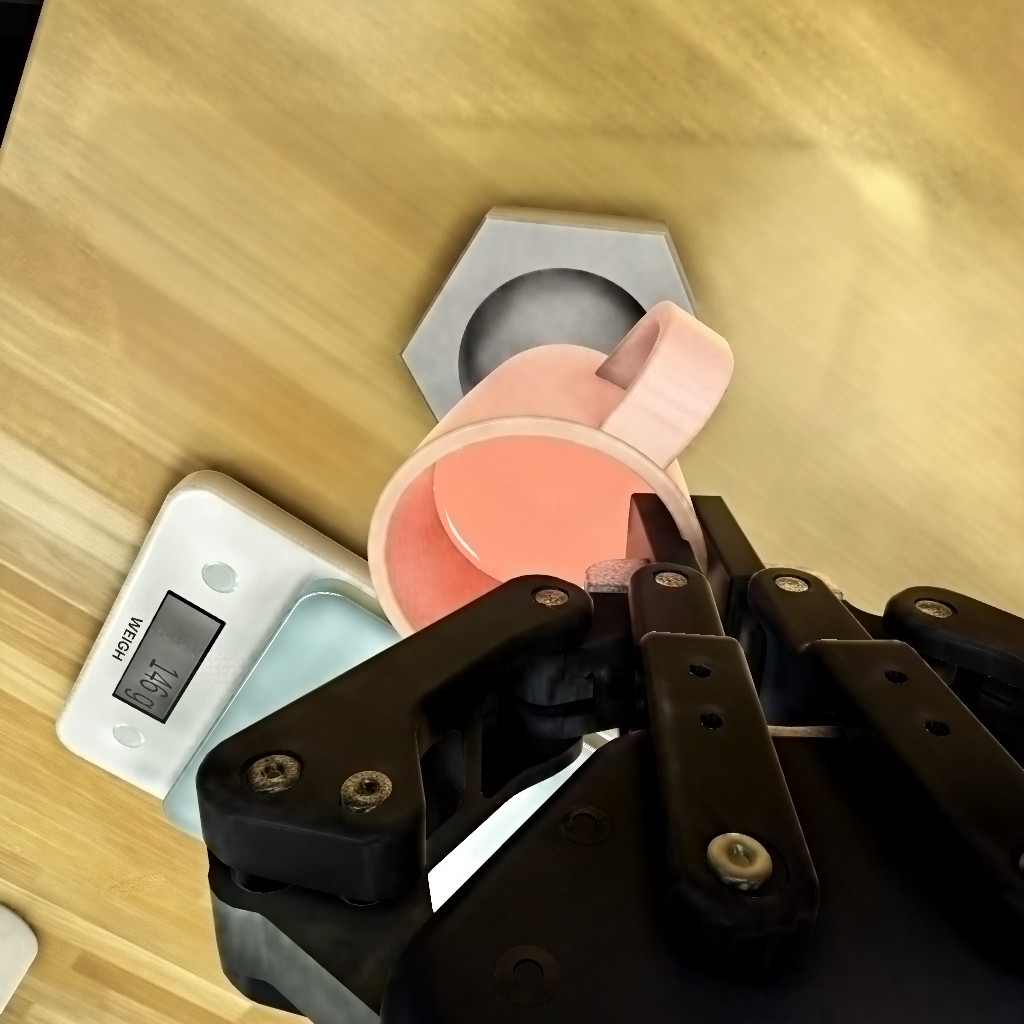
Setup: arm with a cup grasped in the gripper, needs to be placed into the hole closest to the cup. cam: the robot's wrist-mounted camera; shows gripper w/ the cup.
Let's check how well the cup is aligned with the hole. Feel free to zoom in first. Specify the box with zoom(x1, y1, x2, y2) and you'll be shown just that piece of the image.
zoom(340, 160, 890, 710)
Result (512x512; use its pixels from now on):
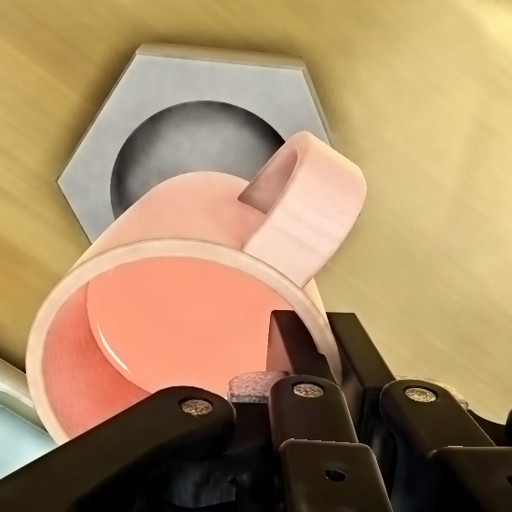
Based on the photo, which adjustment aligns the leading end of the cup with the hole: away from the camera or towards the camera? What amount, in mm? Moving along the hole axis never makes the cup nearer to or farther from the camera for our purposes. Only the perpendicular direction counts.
Towards, 9.6 mm
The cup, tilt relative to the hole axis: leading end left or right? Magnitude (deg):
0°
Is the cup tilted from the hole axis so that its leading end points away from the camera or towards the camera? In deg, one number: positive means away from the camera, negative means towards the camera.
0
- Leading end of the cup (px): [207, 252]
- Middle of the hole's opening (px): [204, 198]
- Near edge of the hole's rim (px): [226, 102]
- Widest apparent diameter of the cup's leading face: 171 px
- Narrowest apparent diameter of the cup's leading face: 156 px
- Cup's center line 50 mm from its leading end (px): [188, 345]
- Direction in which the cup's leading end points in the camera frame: [0.14, -0.49, 0.86]
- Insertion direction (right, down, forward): [0.14, -0.49, 0.86]
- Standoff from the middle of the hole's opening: 14.8 mm
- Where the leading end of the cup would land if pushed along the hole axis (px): [211, 232]
